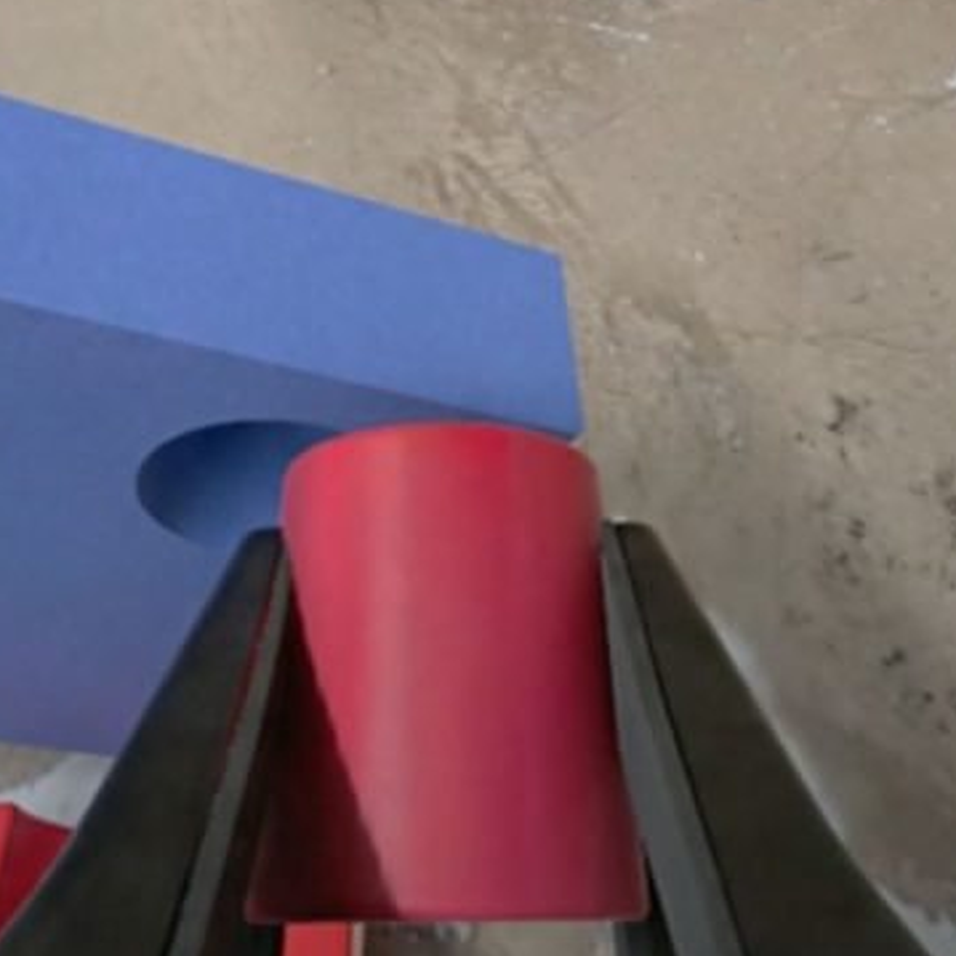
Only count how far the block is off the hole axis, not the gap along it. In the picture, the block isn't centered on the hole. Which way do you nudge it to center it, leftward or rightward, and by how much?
Leftward, 18 mm
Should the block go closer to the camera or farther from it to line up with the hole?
Farther
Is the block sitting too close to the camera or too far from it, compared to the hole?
Too close
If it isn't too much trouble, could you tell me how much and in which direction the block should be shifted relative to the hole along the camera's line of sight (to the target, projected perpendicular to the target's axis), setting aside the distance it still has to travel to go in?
27 mm away from the camera
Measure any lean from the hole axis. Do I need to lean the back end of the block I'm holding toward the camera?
Yes.
